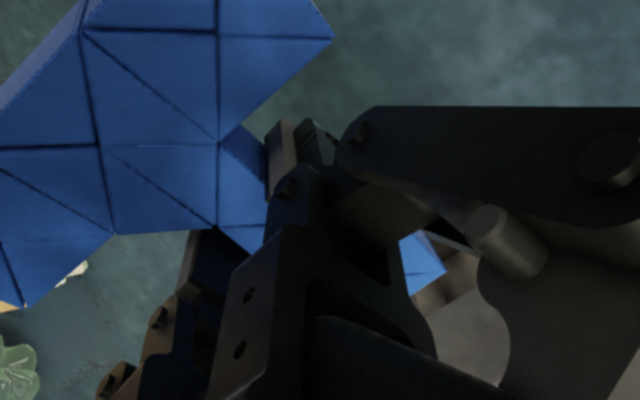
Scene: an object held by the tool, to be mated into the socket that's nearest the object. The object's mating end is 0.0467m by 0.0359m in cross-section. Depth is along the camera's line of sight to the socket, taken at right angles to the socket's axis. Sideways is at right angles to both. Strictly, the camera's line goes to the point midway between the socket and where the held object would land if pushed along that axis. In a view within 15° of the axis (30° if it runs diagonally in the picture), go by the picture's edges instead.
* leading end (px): [383, 249]
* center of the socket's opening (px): [447, 246]
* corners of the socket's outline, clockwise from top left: [394, 234], [468, 182], [516, 261], [423, 319]
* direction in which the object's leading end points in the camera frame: [0.61, 0.50, 0.62]
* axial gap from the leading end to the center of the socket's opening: 34 mm
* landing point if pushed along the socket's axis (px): [436, 296]
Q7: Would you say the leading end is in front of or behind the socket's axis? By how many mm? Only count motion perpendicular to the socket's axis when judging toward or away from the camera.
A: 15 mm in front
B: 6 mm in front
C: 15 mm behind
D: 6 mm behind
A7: A
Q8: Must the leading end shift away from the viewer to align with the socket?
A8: yes
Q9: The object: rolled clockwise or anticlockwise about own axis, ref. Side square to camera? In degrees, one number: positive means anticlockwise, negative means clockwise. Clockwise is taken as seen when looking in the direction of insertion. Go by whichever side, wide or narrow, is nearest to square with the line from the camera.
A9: -18
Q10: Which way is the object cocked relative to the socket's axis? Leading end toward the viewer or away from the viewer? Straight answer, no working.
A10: away
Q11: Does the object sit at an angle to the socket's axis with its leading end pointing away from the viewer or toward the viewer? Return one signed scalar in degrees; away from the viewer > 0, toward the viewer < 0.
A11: 9
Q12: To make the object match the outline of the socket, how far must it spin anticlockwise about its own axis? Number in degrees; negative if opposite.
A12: -4
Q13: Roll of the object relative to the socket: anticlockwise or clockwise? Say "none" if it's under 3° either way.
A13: anticlockwise
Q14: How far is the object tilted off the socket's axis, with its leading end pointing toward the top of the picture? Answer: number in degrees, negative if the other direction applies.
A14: 1
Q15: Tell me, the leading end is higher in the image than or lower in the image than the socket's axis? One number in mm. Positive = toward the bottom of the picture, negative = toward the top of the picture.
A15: 17
